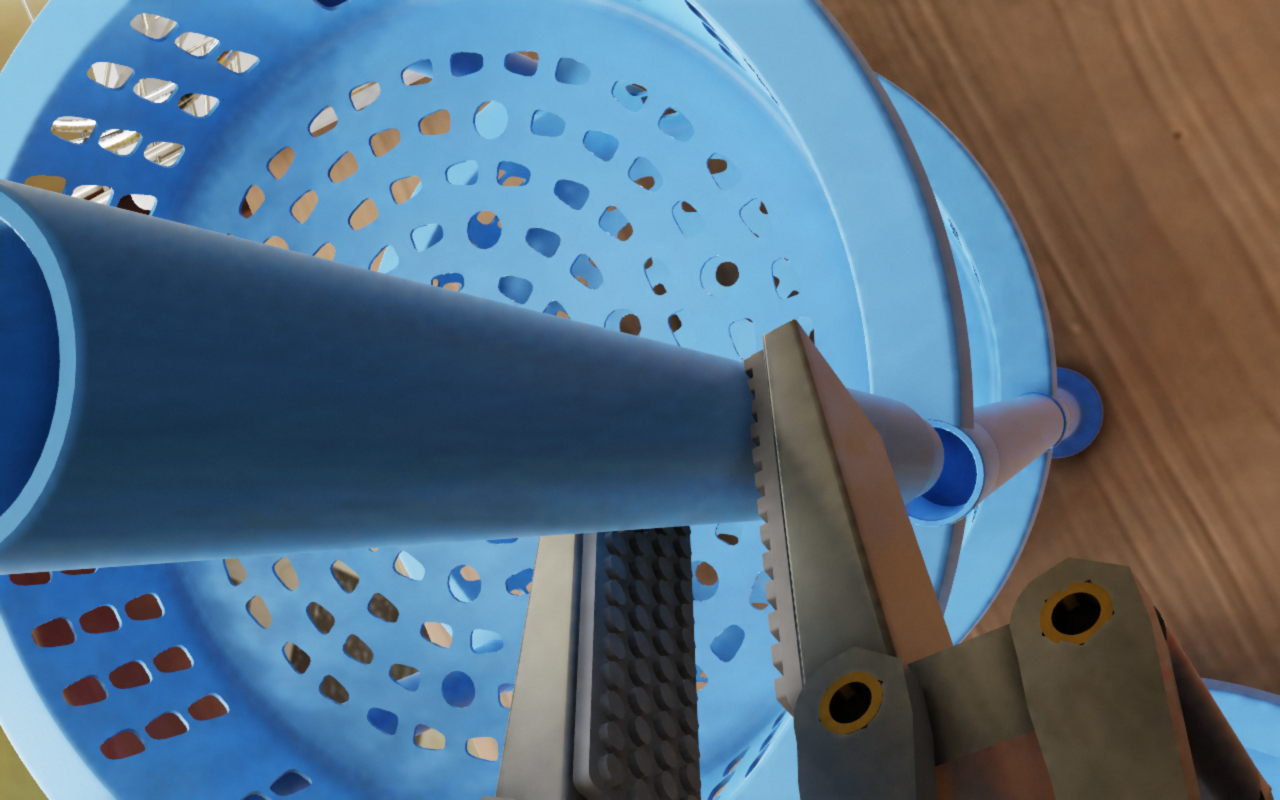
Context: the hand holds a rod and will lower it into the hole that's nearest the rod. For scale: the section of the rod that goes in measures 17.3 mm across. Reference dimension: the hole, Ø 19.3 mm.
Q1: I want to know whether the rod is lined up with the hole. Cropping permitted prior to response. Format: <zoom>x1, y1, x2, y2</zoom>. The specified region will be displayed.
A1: <zoom>800, 330, 1020, 550</zoom>
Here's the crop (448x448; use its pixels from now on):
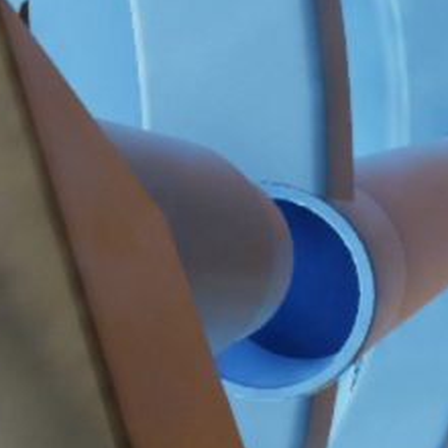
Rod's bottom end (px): (206,257)
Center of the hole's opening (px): (263,291)
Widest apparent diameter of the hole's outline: 193 px
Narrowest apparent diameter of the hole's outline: 187 px
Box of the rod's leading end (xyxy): [119, 168, 295, 346]
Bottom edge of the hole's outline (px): (262,386)
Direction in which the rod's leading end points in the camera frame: [0.41, 0.06, 0.91]

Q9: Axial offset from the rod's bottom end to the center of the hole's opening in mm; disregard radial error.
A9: Hard to tell when looking along the axis: probably 2 to 32 mm. A look from the side would help.
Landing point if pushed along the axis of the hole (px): (239,245)

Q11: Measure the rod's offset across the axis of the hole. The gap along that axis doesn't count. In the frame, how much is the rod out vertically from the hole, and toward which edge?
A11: 4.7 mm, toward the top edge

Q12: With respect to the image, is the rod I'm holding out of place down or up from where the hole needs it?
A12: up

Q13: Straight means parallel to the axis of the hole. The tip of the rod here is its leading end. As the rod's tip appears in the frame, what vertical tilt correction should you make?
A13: Tip tilted up

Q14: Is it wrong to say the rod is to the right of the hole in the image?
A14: Yes
